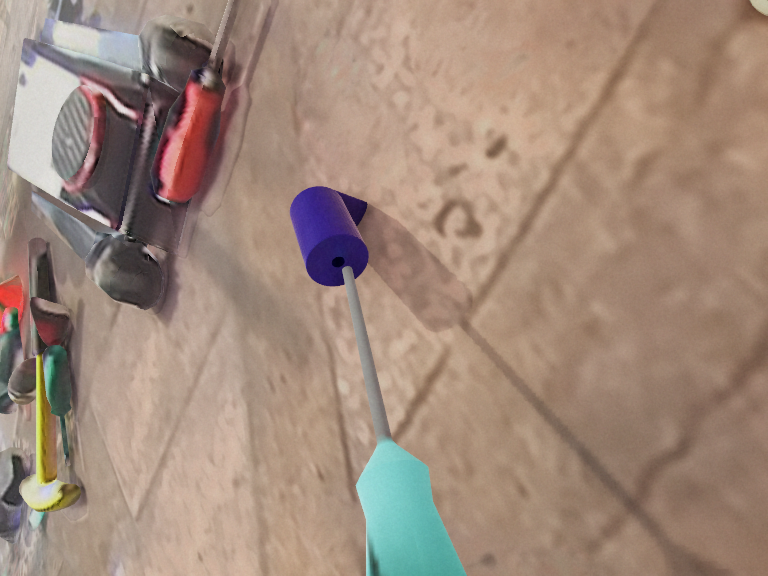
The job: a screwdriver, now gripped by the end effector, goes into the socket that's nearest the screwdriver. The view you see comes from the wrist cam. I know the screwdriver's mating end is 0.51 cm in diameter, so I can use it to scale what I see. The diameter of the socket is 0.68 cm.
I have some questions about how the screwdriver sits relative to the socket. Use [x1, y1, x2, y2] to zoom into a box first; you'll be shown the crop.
[290, 220, 390, 320]
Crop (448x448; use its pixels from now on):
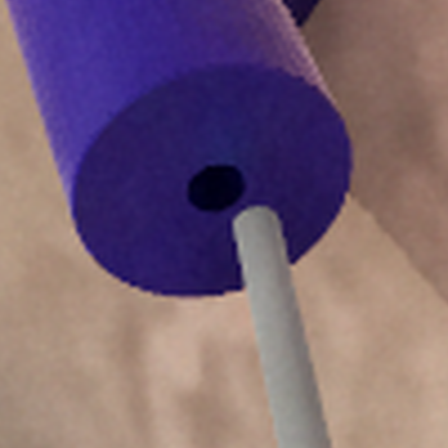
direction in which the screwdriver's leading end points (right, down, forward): [-0.20, -0.63, 0.75]
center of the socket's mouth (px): [216, 188]
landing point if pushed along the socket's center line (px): [238, 182]

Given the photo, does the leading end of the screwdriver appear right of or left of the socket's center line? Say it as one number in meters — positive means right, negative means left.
0.0026

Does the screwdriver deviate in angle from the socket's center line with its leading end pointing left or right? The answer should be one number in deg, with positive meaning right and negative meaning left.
7

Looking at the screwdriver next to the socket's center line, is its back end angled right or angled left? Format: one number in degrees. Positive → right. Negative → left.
-7
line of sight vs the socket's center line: 39°
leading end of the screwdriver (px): [256, 225]
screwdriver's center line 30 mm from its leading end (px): [295, 403]
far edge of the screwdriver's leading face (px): [263, 242]

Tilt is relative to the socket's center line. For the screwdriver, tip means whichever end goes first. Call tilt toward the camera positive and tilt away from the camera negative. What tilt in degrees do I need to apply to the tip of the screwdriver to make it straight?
+4°

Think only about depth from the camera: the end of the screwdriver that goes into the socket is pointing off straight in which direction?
Away from the camera
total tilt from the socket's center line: 7°
